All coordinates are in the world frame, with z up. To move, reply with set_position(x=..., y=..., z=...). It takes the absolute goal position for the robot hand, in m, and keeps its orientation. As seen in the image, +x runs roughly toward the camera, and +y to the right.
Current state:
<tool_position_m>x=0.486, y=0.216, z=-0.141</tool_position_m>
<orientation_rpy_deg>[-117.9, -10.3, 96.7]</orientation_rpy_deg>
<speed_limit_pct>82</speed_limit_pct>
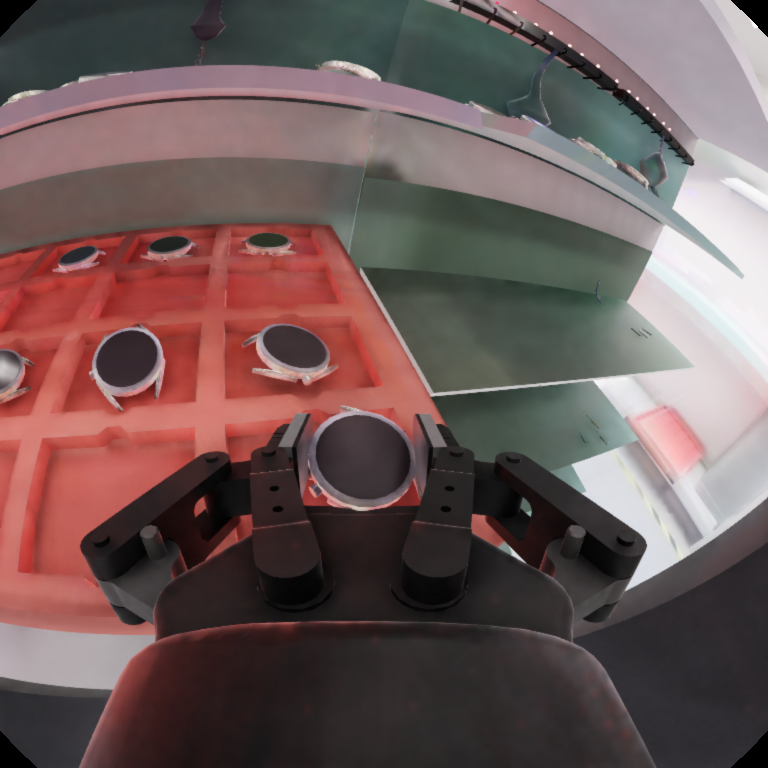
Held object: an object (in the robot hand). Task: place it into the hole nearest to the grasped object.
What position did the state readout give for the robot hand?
x=0.486, y=0.216, z=-0.141
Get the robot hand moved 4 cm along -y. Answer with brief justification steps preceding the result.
Now at x=0.486, y=0.216, z=-0.141
Move by x=0.000, y=-0.040, z=0.000
x: 0.486 + 0.000 = 0.486
y: 0.216 - 0.040 = 0.176
z: -0.141 + 0.000 = -0.141
So: set_position(x=0.486, y=0.176, z=-0.141)
